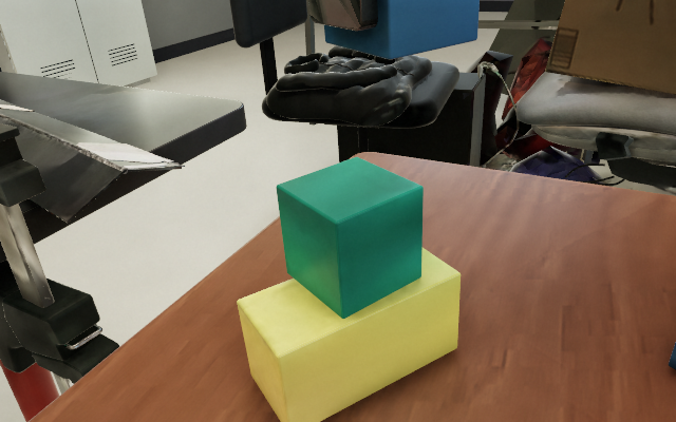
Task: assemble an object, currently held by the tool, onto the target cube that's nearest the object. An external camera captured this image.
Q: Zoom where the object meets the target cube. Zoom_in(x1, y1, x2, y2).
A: zoom_in(250, 0, 660, 410)
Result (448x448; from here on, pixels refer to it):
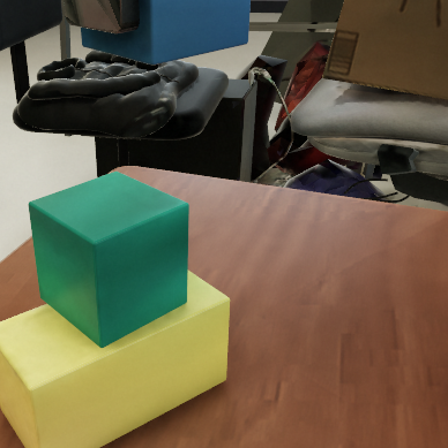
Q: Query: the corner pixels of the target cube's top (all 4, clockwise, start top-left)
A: [25, 201], [117, 169], [191, 202], [93, 243]
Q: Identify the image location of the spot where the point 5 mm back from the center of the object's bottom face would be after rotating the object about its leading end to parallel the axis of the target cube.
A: [162, 24]
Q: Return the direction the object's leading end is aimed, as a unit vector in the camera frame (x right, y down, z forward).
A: [0.07, 0.87, 0.49]
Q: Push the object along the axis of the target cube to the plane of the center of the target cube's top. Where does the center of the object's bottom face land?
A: [162, 169]
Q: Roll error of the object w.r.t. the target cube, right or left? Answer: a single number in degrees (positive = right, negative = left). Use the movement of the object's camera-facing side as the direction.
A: -5
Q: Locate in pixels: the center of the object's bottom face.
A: [162, 45]
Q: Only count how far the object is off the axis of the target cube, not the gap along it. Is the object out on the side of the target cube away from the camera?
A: Yes
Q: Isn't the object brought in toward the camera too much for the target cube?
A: No
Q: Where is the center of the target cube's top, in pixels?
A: [106, 201]
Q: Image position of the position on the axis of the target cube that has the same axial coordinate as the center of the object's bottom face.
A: [99, 66]
